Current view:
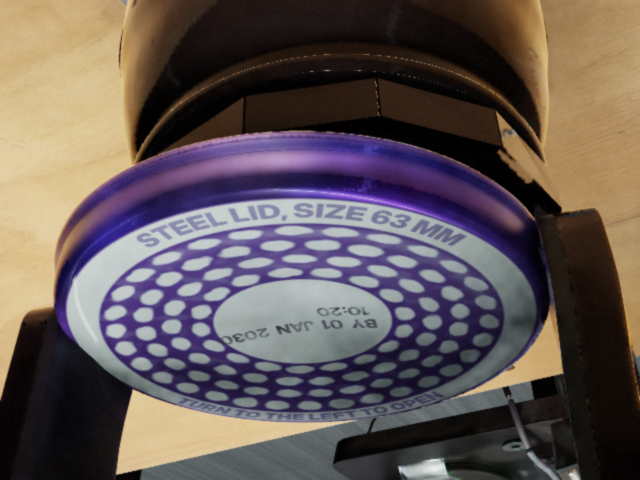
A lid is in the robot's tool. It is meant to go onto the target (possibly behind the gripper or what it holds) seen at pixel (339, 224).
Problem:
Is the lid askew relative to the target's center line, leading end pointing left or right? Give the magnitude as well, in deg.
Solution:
right, 1°

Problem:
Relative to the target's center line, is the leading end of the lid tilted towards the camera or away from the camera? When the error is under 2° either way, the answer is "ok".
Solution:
ok

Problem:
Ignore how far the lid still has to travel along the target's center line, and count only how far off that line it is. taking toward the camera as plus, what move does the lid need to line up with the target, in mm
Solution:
+0.8 mm

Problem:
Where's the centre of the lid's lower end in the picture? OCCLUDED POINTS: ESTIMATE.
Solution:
(303, 290)

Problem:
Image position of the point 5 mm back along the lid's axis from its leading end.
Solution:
(303, 321)

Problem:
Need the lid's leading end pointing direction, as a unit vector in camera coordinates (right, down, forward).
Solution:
[0.00, -0.83, 0.56]

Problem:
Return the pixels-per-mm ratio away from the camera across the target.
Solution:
3.9

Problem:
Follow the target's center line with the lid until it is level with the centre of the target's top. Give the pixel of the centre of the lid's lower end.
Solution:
(302, 228)

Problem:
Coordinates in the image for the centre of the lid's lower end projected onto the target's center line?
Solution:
(342, 286)

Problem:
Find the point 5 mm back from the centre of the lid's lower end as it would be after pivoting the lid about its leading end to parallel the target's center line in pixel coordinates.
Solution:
(303, 321)

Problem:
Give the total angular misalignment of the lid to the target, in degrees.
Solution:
1°
